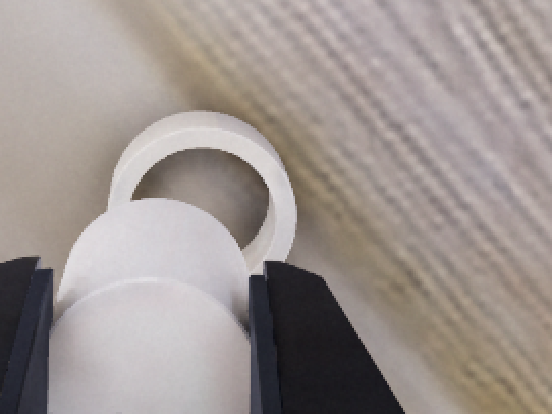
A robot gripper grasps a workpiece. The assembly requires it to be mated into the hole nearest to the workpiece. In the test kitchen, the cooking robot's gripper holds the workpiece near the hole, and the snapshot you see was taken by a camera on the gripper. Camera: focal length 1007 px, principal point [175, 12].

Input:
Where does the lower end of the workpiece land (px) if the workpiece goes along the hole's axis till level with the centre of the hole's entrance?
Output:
[159, 168]
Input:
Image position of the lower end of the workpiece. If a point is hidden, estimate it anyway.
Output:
[156, 286]
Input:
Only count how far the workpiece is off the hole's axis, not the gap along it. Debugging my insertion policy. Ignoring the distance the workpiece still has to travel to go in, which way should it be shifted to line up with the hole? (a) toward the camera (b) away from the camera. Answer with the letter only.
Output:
b
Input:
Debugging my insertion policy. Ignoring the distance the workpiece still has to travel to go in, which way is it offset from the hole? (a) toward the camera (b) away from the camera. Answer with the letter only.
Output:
a
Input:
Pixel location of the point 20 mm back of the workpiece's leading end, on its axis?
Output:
[151, 346]
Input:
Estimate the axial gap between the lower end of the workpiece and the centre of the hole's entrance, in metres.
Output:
0.0609 m
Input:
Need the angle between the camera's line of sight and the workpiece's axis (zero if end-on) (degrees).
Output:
24°
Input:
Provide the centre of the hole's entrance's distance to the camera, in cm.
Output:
22.6 cm
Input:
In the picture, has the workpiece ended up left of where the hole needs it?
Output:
Yes
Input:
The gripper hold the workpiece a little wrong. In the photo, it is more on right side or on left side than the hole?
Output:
Left side
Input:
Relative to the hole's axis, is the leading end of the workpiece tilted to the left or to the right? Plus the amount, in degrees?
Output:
right, 1°
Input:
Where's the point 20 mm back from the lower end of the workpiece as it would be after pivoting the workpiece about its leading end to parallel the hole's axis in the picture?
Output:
[155, 347]
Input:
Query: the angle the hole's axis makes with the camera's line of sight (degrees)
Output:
21°
